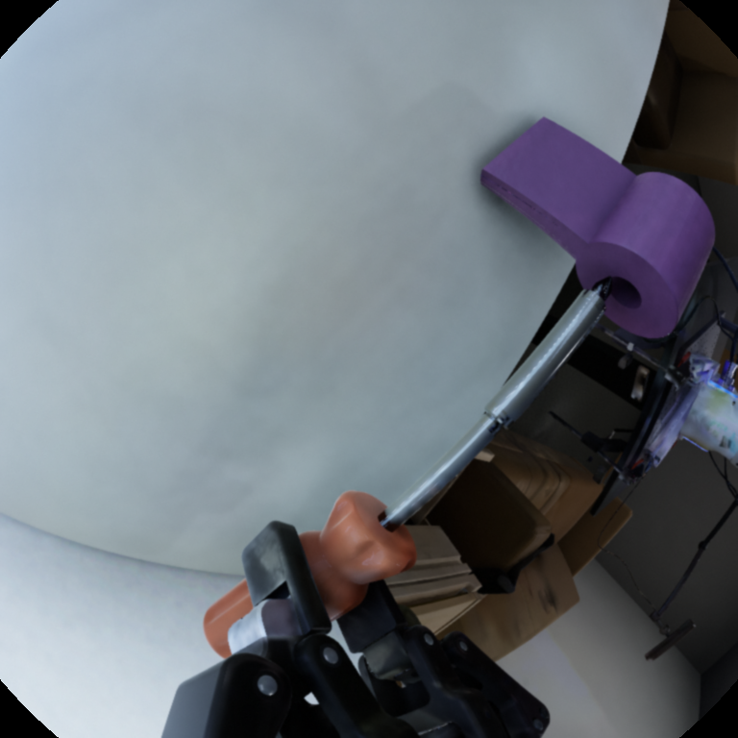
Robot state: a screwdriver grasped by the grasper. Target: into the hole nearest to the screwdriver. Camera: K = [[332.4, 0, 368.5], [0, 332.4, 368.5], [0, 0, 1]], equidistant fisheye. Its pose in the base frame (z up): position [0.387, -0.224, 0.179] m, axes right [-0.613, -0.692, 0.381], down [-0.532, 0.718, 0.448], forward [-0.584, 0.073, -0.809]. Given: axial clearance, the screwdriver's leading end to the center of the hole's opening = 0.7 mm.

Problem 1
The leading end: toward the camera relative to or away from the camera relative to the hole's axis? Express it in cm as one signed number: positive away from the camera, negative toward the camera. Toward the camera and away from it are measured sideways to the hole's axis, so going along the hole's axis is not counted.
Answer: -0.31

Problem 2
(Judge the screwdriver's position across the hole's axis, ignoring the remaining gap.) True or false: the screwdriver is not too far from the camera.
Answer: True

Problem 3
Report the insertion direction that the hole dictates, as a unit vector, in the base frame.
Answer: [0.00, -1.00, 0.00]

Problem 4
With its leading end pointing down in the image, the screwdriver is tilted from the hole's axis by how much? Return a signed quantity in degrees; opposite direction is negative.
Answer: 0

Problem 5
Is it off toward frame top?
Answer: Yes

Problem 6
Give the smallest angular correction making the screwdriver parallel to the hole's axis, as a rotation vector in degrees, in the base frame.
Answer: [0, 0, 0]

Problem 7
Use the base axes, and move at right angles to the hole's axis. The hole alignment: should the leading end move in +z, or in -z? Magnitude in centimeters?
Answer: +z, 0.40 cm

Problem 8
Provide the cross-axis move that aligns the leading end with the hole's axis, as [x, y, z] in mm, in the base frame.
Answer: [-6.0, 0.0, 4.0]
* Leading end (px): x=610, y=277
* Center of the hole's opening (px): x=624, y=293
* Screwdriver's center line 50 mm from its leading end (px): x=516, y=396
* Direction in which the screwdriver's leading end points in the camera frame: [0.69, -0.72, -0.07]
